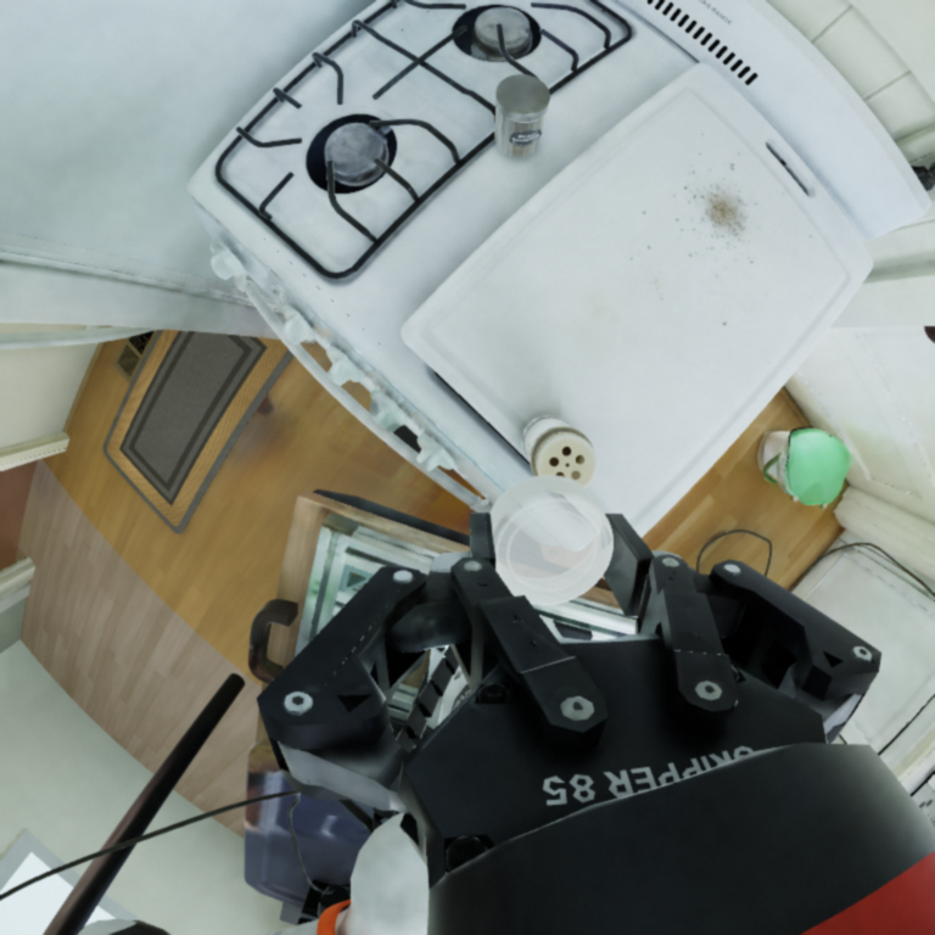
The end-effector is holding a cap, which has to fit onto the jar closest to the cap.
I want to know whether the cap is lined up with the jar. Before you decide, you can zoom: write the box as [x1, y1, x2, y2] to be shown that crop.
[420, 360, 680, 620]
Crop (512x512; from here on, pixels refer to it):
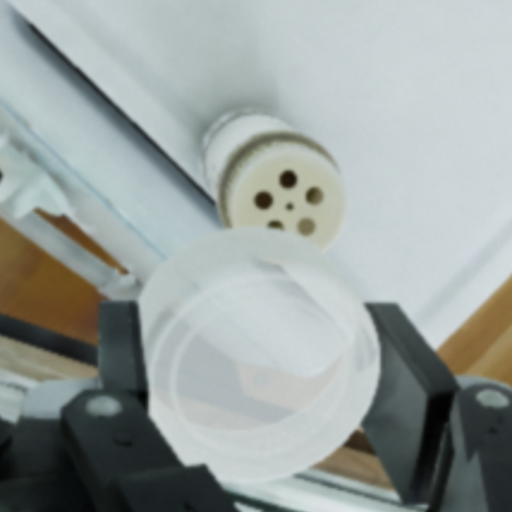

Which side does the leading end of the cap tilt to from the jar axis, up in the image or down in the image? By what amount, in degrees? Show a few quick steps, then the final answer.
Leading end at [244, 335]
10 mm back along its center line: [253, 359]
If it were straight, that would be at [250, 354]
The difference has a component of 5.1 px down in the image
At about 5.2 px/mm, that's 5.1 / 5.2 = 1.0 mm
Its back end leans asin(1.0 / 10) = 6° that way, so its leading end points up in the image
Answer: 6° up

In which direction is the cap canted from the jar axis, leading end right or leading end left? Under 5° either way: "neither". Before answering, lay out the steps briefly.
Leading end at [244, 335]
10 mm back along its center line: [253, 359]
If it were straight, that would be at [250, 354]
The difference has a component of 2.8 px right
At about 5.49 px/mm, that's 2.8 / 5.49 = 0.5 mm
Its back end leans asin(0.5 / 10) = 3° that way, so its leading end points left
Answer: neither

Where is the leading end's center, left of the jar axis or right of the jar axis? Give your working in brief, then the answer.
Leading end at [244, 335], jar at [290, 207]
Gap along the axis ≈ 122.9 mm
Pushed straight on, it lands at [196, 203]
Its miss has a component of 93.5 px left
Scale that way ≈ 3.07 px/mm
Offset = 93.5 / 3.07 = 30.5 mm
Answer: left

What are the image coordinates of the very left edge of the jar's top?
[229, 206]

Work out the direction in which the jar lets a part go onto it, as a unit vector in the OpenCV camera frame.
[0.04, -0.21, 0.98]

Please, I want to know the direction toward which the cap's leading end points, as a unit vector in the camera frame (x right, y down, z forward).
[-0.01, -0.31, 0.95]
